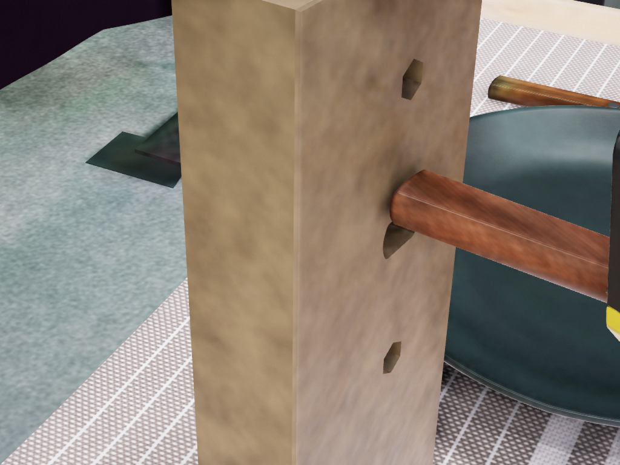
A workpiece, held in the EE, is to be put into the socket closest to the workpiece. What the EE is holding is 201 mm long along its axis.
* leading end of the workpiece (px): (400, 193)
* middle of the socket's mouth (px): (401, 230)
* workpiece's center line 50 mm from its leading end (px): (595, 263)
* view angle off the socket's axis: 67°
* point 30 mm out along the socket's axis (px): (509, 271)

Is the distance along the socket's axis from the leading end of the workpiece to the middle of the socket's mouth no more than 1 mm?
yes
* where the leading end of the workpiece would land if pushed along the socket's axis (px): (398, 192)

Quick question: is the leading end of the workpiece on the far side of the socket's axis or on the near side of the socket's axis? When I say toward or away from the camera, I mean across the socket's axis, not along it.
near side

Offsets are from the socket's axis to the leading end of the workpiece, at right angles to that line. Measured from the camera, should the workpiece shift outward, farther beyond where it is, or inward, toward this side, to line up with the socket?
Outward
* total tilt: 0°
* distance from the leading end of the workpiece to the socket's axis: 0.0127 m
